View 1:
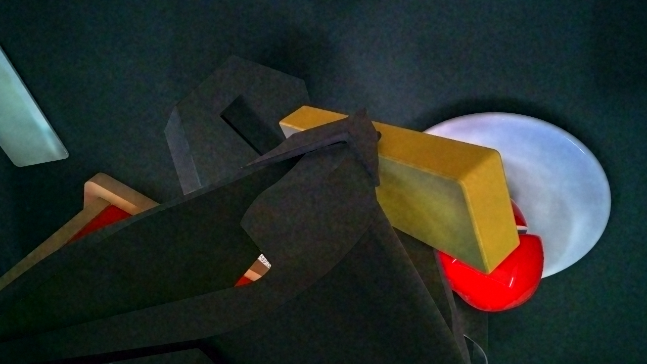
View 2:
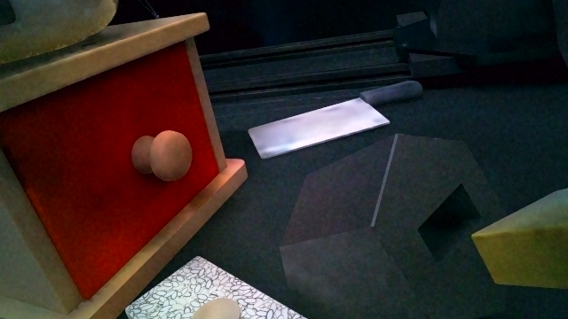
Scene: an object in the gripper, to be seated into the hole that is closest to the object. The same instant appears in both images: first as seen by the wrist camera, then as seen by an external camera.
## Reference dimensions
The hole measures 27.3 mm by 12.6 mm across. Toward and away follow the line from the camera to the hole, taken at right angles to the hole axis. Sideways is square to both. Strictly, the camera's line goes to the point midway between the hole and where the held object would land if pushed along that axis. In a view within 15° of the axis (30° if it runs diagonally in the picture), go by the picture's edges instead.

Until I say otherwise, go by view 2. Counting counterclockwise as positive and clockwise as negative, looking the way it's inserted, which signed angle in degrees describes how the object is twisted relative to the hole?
-11°
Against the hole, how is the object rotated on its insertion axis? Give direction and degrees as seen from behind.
Clockwise 11°
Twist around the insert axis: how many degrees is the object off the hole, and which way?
11°, clockwise
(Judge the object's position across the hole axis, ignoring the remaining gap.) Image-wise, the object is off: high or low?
Low
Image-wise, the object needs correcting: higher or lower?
Higher
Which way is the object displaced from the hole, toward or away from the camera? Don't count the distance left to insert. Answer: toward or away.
toward
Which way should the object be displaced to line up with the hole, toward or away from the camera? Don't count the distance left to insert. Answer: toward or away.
away
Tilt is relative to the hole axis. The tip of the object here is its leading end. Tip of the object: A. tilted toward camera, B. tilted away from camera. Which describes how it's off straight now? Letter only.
B
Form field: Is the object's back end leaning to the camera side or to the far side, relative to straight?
The back end leans 21° to the camera side.
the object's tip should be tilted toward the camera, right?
yes
